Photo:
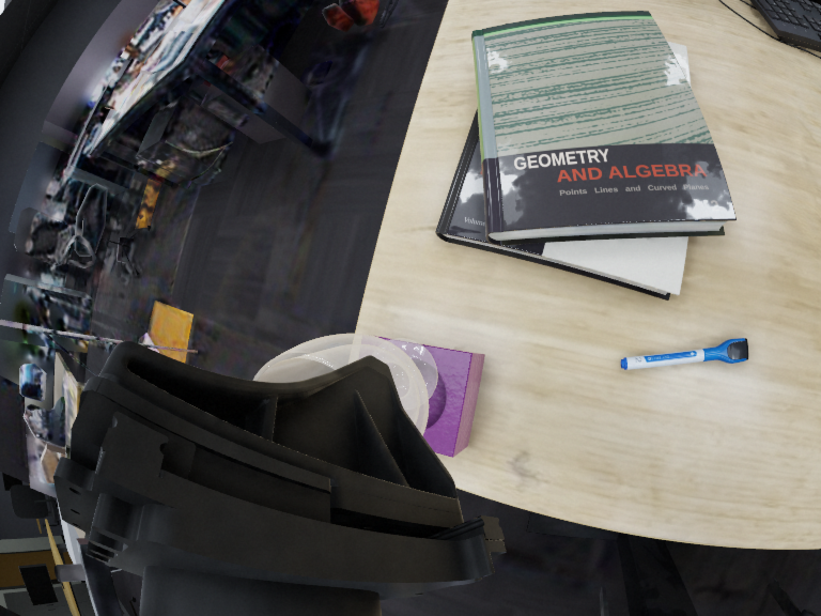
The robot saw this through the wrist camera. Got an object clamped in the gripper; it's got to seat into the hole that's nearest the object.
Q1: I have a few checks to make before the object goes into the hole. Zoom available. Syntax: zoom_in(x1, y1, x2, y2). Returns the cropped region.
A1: zoom_in(280, 300, 470, 490)
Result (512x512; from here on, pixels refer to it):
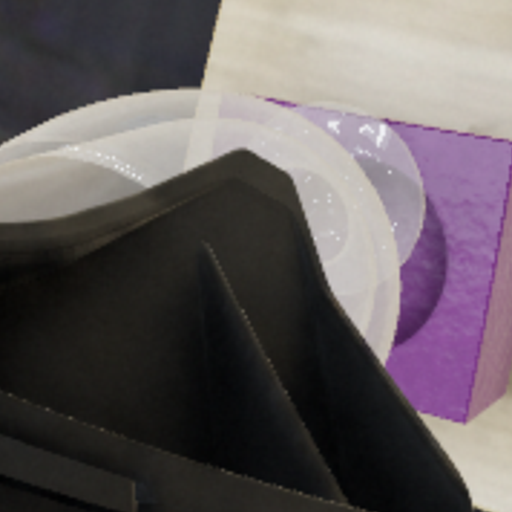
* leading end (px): (330, 198)
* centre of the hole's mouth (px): (353, 256)
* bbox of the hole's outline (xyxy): [267, 157, 447, 354]
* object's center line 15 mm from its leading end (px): (313, 210)
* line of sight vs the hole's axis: 25°
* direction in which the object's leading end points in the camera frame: [0.30, -0.05, 0.95]
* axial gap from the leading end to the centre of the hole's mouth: 8.7 mm
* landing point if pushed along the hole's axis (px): (342, 197)
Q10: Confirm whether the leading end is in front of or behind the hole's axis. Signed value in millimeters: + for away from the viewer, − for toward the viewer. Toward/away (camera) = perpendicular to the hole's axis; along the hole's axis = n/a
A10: 1.2
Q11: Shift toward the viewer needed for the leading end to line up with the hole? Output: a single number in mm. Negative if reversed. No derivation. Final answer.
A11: 1.2
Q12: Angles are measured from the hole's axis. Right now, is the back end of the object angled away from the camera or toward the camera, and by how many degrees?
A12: Toward the camera, 6 degrees
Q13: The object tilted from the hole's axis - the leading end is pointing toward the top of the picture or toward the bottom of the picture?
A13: up
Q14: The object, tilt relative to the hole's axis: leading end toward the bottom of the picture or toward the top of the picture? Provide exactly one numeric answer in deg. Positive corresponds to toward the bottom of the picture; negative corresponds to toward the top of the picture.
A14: -13
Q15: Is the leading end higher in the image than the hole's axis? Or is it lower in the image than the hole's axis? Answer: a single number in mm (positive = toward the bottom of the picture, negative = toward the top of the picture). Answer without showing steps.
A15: -18.0
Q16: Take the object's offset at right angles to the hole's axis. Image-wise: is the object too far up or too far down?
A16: Too far up
